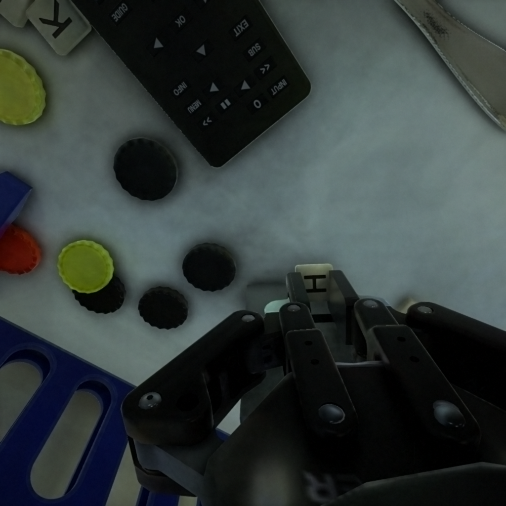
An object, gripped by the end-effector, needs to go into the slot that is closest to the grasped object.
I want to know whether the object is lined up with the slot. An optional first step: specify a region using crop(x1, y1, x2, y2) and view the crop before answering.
crop(260, 240, 370, 350)
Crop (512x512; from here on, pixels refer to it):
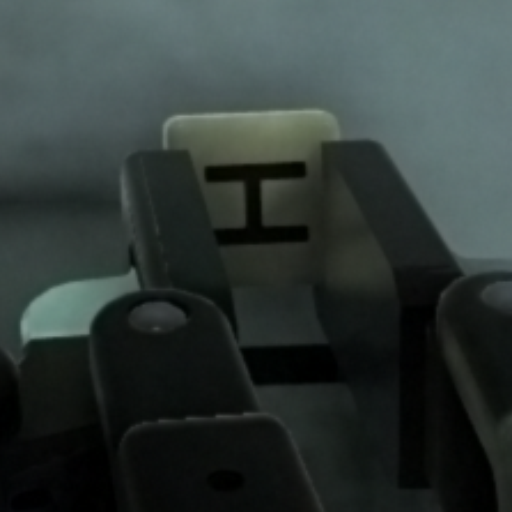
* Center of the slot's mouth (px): (255, 365)
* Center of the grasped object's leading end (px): (255, 284)
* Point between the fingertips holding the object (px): (250, 225)
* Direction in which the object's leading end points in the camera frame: [0.04, 1.00, 0.04]
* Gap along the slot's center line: 12.0 mm
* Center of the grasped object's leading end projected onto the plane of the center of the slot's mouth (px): (252, 366)
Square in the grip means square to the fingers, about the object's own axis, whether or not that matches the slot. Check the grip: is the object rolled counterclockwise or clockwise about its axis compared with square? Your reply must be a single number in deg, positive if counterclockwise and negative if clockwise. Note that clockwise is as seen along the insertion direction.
1
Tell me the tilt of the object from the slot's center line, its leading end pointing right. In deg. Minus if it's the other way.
4
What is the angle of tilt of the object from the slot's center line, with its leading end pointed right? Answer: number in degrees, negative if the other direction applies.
4
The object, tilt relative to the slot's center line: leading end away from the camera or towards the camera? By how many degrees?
Towards, 26°
